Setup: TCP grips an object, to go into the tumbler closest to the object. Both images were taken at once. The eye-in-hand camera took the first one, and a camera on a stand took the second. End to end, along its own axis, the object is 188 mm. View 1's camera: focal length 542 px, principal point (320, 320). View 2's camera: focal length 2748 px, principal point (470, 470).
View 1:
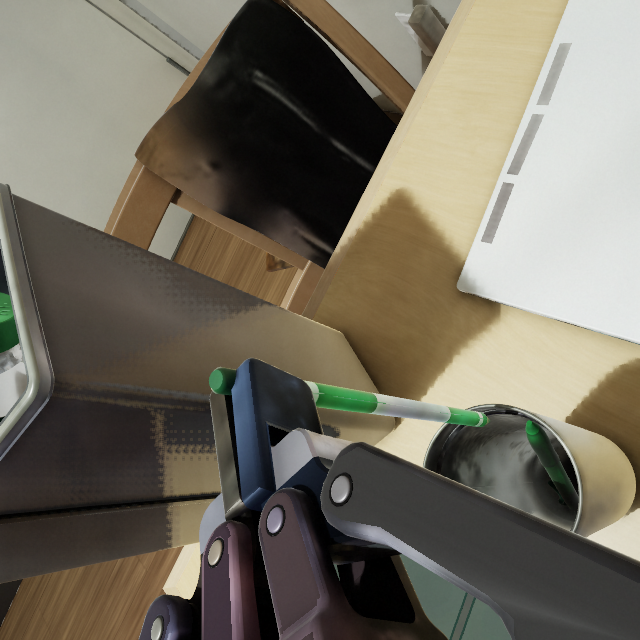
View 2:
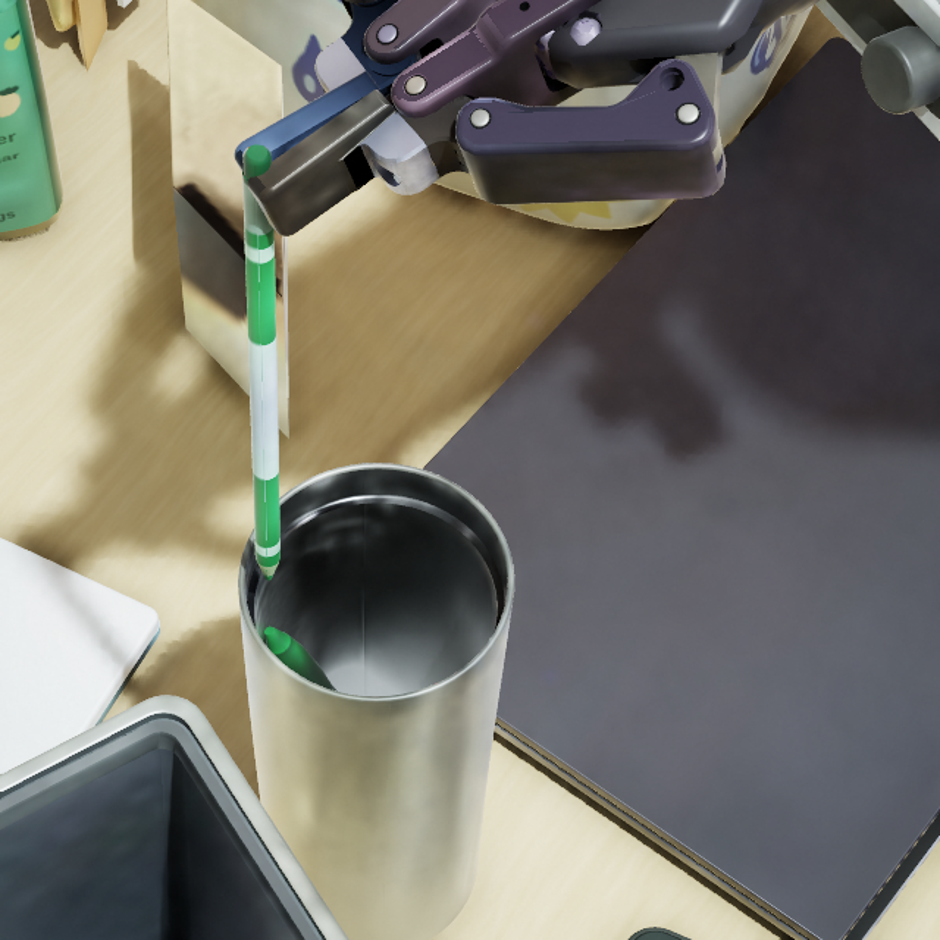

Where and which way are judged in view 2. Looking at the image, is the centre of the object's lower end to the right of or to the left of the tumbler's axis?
left

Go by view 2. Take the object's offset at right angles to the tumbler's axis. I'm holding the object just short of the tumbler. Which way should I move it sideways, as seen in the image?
Right.

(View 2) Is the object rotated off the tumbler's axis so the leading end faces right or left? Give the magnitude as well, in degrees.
left, 1°

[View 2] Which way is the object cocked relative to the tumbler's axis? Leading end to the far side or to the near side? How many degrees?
0°
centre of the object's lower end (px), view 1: (488, 420)
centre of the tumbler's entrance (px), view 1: (494, 484)
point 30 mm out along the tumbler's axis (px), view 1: (471, 485)
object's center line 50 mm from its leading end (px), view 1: (448, 414)
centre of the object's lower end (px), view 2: (268, 578)
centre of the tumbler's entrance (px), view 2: (376, 578)
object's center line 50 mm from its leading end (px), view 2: (266, 482)
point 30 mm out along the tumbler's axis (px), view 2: (376, 522)
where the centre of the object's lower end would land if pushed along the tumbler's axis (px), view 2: (268, 578)
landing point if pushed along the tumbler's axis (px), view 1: (488, 420)

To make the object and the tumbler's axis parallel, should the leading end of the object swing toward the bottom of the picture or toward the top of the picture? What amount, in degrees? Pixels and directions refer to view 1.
down, 1°

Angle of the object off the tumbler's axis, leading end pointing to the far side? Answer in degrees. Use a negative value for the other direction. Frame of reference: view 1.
0

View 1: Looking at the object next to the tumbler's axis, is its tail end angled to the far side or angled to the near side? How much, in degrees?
0°
